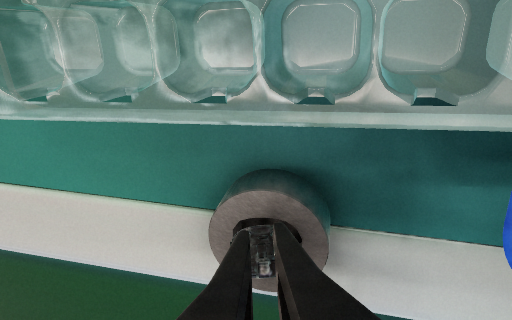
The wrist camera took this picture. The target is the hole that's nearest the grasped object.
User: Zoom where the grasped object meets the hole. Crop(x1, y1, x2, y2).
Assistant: crop(170, 180, 310, 320)
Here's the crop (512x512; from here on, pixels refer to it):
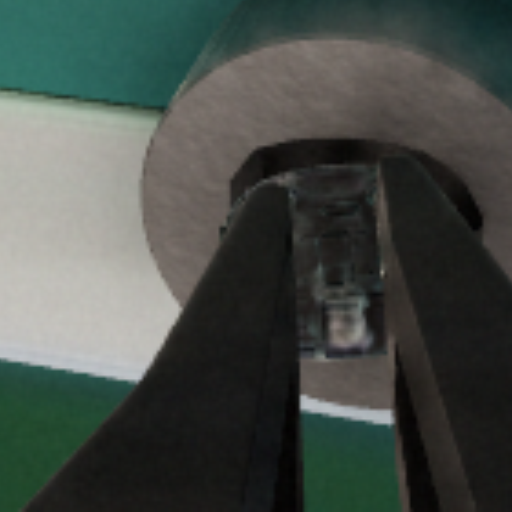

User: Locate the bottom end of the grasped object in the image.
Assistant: (340, 261)

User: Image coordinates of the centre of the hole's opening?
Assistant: (352, 235)

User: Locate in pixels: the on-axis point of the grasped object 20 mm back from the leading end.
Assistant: (348, 380)

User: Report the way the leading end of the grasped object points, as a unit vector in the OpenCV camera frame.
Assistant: [-0.02, -0.25, 0.97]

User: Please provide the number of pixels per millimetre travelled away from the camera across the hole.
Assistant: 8.0

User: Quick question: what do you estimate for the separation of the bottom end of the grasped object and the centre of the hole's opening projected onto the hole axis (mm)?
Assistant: 4.1 mm

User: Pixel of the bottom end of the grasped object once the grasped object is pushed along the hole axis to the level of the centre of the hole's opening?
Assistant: (348, 237)

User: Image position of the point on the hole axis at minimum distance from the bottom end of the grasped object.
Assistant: (344, 260)

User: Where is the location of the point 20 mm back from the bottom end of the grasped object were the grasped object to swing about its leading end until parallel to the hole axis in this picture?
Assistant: (294, 405)

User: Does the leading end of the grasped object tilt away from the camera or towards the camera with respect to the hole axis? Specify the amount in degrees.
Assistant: Away, 12°

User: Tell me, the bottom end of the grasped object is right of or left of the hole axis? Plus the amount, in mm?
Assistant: Left, 0.3 mm

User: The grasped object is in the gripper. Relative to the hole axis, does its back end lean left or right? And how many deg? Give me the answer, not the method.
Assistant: Right, 11°
